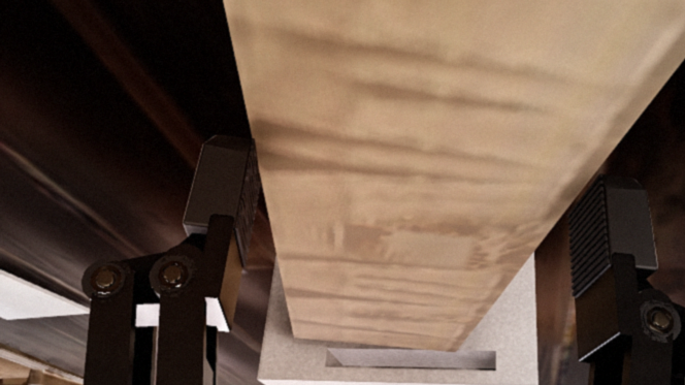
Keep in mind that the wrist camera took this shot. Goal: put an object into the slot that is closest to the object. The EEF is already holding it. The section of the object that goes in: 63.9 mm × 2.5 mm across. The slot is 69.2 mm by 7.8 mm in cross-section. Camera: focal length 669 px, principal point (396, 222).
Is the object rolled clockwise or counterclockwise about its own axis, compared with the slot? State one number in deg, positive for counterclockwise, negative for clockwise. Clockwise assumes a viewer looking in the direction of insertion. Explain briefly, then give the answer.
Across its leading end, its midline runs from (294, 334) to (455, 349)
Matched to the slot, that would run from (294, 335) to (455, 348)
So it's rolled about 1° clockwise
Final answer: -1
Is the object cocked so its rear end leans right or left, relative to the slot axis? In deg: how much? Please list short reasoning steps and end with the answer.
Leading end at (375, 342)
50 mm back along its center line: (384, 306)
If it were straight, that would be at (345, 298)
The difference has a component of 38.3 px right
At about 3.0 px/mm, that's 38.3 / 3.0 = 12.8 mm
Its rear end leans asin(12.8 / 50) = 15° that way, so its leading end points left
Final answer: 15 deg right
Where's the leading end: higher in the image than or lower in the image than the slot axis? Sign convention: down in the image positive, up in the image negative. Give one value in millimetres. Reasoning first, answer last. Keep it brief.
Leading end at (375, 342), slot at (409, 359)
Gap along the axis ≈ 10.2 mm
Pushed straight in, it lands at (380, 349)
Its miss has a component of 11.2 px up in the image
Scale that way ≈ 2.43 px/mm
Offset = 11.2 / 2.43 = 4.6 mm
Final answer: -4.6
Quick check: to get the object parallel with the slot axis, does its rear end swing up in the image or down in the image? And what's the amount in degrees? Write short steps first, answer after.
Leading end at (375, 342)
50 mm back along its center line: (384, 306)
If it were straight, that would be at (345, 298)
The difference has a component of 8.4 px down in the image
At about 2.9 px/mm, that's 8.4 / 2.9 = 2.9 mm
Its rear end leans asin(2.9 / 50) = 3° that way, so its leading end points up in the image
Final answer: 3 deg up
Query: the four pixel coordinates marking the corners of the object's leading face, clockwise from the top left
(294, 331), (455, 346), (455, 352), (294, 337)
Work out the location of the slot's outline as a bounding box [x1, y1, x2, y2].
[324, 348, 496, 370]
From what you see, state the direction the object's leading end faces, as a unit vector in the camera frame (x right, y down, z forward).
[-0.09, 0.39, 0.91]
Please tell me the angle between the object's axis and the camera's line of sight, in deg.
14
